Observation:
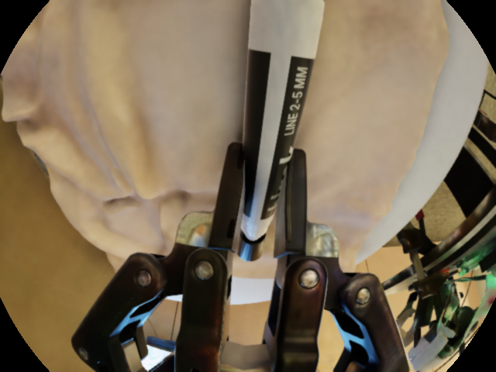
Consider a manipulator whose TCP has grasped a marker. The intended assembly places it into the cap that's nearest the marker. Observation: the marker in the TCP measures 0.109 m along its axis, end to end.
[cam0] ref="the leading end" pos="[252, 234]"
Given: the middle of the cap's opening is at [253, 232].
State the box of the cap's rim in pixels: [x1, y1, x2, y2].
[240, 222, 265, 243]
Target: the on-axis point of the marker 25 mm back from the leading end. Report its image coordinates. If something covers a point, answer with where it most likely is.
[257, 209]
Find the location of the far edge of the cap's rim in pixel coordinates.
[255, 222]
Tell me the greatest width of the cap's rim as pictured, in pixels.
25 px
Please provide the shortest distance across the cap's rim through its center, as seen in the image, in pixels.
21 px
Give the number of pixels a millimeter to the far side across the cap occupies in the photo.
1.4
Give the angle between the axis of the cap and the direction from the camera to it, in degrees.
31°
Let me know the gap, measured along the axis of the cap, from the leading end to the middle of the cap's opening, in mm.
0.5 mm
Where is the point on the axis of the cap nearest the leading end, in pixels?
[253, 231]
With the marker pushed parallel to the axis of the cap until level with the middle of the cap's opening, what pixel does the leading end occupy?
[252, 235]
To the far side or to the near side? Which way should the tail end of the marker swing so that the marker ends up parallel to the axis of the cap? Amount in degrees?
far side, 1°
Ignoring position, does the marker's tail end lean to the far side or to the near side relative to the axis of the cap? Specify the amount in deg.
near side, 1°
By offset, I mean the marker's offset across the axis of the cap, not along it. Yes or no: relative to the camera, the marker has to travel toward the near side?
No
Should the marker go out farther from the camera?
Yes
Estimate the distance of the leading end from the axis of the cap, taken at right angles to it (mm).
1.9 mm
